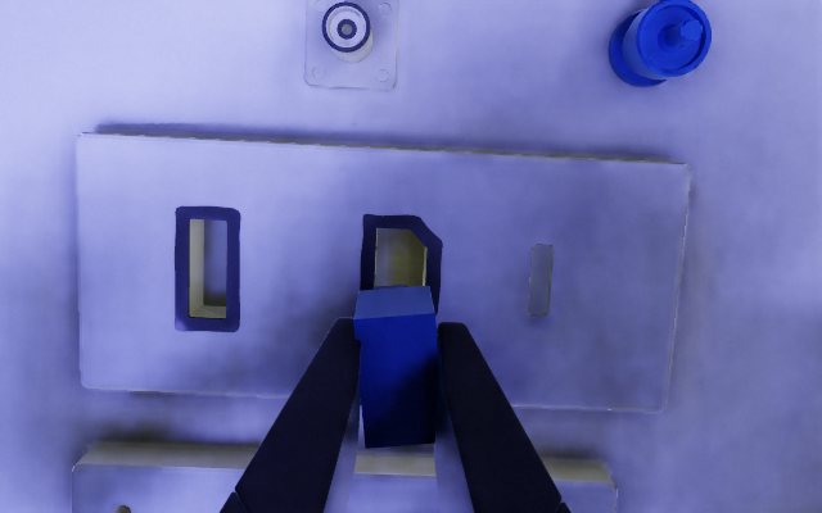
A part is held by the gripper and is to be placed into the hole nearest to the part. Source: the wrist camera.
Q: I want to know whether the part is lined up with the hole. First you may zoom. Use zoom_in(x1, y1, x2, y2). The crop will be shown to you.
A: zoom_in(260, 160, 530, 430)
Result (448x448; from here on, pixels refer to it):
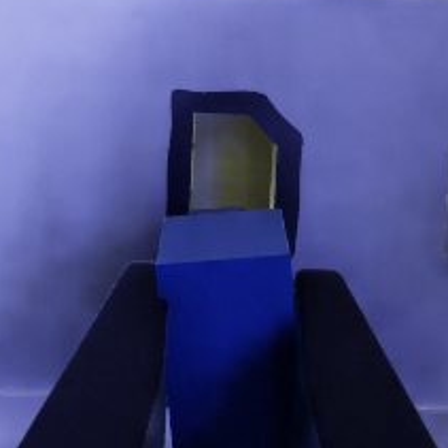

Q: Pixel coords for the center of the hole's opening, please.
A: x=232, y=193

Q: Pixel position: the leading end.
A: x=229, y=277

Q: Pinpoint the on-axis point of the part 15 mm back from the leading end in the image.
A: x=230, y=324

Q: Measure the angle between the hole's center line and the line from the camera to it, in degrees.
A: 10°

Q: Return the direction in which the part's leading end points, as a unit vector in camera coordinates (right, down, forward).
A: [-0.03, -0.21, 0.98]

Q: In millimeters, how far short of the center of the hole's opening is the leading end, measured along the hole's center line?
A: Unclear from nearly end-on: roughly 0 to 12 mm. A look from the side would help.

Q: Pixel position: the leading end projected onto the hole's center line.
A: x=233, y=201

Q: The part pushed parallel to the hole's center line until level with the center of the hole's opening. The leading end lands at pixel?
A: x=228, y=265

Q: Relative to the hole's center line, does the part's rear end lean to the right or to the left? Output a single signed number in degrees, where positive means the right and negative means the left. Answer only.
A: 0

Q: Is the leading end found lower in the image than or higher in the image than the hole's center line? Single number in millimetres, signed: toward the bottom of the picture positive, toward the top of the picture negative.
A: 8.7

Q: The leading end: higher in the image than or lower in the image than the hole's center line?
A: Lower

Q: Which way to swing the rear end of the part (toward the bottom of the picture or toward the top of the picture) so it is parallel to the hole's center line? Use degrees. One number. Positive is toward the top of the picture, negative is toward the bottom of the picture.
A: 4

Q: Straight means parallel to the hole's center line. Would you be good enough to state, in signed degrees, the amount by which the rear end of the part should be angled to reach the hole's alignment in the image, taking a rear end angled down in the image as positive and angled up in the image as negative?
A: -4°

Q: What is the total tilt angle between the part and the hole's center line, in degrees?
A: 4°
